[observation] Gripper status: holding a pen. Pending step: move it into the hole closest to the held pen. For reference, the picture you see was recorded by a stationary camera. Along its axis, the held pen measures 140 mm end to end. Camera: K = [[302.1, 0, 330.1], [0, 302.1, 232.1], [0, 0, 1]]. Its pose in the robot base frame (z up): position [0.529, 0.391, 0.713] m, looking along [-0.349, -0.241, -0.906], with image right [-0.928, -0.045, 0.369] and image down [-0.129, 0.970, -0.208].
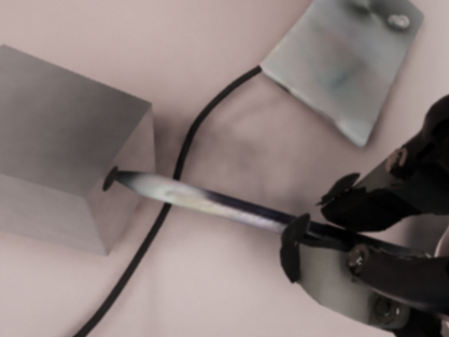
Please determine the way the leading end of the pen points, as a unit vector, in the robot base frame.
[0.98, -0.18, -0.11]
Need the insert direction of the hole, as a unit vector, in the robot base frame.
[0.98, -0.18, 0.00]
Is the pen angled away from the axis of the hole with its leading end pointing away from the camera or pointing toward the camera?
Away
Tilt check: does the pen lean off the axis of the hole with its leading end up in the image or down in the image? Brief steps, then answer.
Leading end at (118, 175)
50 mm back along its center line: (246, 212)
If it were straight, that would be at (245, 216)
The difference has a component of 3.6 px up in the image
At about 2.32 px/mm, that's 3.6 / 2.32 = 1.6 mm
Its tail end leans asin(1.6 / 50) = 2° that way, so its leading end points down in the image
So: Down
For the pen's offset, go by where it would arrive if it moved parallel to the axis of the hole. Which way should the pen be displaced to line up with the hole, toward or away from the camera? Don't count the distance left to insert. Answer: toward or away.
toward
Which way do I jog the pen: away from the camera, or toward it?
toward
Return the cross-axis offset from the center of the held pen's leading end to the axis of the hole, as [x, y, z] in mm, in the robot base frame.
[0.5, 2.6, 2.0]
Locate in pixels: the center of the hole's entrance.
(110, 178)
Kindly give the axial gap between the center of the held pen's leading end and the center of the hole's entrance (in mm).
1.0 mm
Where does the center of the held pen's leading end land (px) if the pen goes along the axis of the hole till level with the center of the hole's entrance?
(115, 174)
